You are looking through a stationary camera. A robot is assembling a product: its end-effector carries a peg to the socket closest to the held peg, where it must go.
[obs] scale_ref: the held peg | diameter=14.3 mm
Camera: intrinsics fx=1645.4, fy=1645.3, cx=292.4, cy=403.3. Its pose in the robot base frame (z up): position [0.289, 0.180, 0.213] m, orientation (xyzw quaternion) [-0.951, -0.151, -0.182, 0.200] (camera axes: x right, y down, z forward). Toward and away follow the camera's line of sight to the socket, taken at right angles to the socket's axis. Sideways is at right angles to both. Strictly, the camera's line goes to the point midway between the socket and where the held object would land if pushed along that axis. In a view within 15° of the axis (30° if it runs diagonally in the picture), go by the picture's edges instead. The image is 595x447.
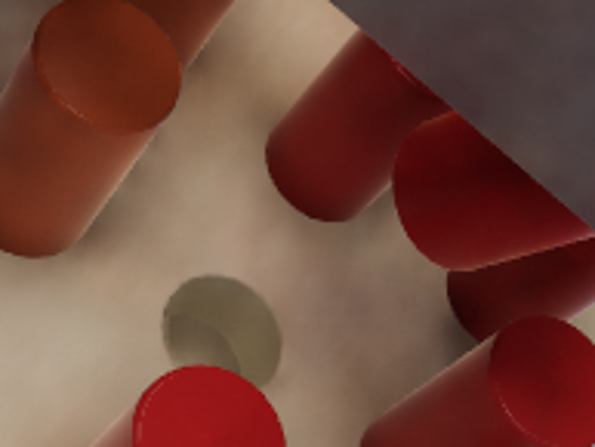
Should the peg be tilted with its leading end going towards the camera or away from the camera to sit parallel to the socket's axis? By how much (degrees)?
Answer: 4° away

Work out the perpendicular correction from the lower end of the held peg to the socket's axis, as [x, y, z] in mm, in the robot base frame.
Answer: [-7.8, -3.8, 0.0]

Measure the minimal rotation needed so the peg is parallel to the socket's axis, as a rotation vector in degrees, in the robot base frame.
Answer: [-4, -17, 0]

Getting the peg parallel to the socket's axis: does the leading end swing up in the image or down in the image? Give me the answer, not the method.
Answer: Down

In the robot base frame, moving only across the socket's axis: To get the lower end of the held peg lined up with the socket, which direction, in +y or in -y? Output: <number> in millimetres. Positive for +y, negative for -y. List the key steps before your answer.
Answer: Move down in the image ≈ -5.1 mm, along [0.88, -0.47, 0.00]
Move away from the camera ≈ -7.0 mm, along [0.47, 0.88, 0.00]
y: -5.1 × -0.47 + -7.0 × 0.88 = -3.8 mm
So: -3.8

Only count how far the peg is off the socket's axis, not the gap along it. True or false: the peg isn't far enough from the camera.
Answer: False

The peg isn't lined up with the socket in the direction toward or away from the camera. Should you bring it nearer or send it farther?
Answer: Nearer

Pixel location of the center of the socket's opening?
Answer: (224, 334)

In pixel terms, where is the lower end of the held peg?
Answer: (445, 197)

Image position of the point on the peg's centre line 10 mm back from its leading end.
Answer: (524, 171)

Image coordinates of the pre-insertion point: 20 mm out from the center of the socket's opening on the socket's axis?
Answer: (299, 260)

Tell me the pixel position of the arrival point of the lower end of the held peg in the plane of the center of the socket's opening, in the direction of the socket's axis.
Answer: (295, 331)

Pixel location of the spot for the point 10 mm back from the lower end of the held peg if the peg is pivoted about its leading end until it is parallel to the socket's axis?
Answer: (500, 148)
